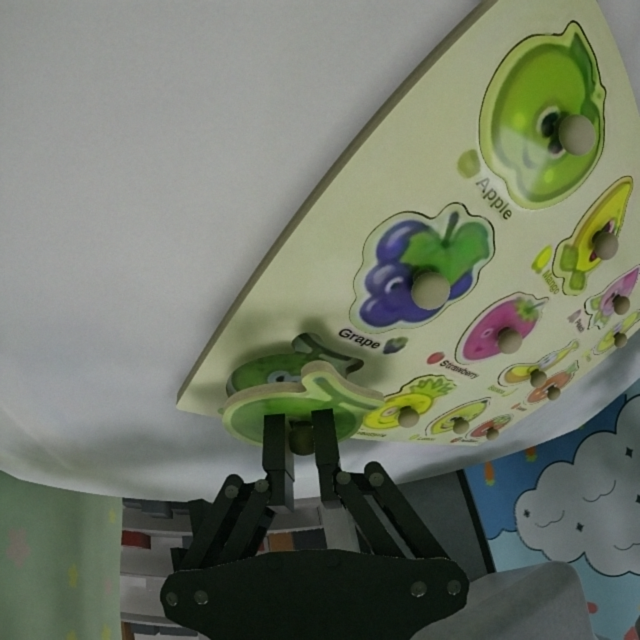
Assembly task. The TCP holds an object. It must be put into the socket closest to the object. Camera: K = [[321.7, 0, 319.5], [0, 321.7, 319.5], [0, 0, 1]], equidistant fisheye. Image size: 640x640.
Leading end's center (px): [301, 410]
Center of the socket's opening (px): [294, 382]
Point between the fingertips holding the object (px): [301, 419]
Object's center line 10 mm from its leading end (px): [302, 435]
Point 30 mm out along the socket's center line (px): [304, 447]
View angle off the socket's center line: 58°
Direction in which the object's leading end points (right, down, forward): [-0.08, -0.73, 0.68]
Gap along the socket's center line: 20 mm
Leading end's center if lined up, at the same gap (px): [300, 424]
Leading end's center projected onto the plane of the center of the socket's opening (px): [294, 367]
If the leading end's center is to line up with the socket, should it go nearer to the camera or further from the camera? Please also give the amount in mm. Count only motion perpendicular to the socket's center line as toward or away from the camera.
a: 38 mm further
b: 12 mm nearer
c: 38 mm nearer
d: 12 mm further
d
